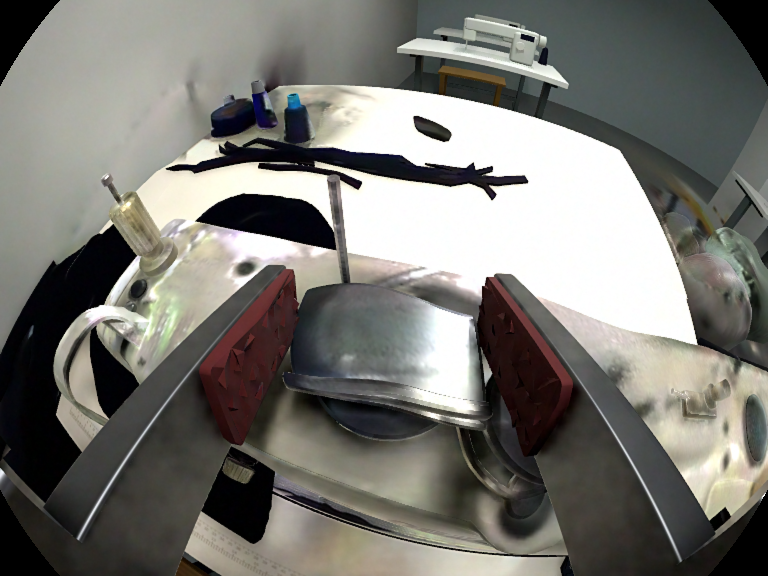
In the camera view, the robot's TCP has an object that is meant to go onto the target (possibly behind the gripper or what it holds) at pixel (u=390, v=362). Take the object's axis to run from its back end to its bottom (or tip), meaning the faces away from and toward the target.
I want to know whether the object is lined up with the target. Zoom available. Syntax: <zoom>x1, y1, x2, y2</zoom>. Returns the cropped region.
<zoom>260, 200, 580, 520</zoom>
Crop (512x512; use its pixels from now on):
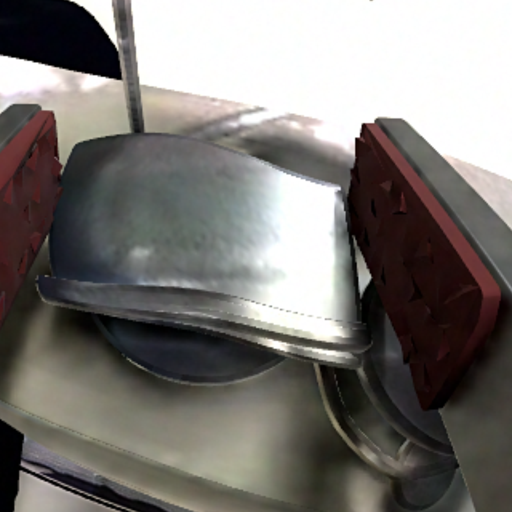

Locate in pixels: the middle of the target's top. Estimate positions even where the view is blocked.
x=208, y=259

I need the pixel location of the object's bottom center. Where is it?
x=208, y=236

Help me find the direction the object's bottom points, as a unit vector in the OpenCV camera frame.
[-0.01, 0.56, 0.83]

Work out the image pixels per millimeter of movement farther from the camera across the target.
5.8

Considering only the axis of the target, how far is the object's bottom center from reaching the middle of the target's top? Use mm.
4.8 mm

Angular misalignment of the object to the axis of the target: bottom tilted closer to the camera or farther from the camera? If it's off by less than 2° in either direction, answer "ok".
ok

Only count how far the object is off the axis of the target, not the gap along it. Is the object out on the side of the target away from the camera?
Yes

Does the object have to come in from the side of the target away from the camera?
Yes

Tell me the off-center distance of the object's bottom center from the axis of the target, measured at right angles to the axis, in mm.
1.8 mm
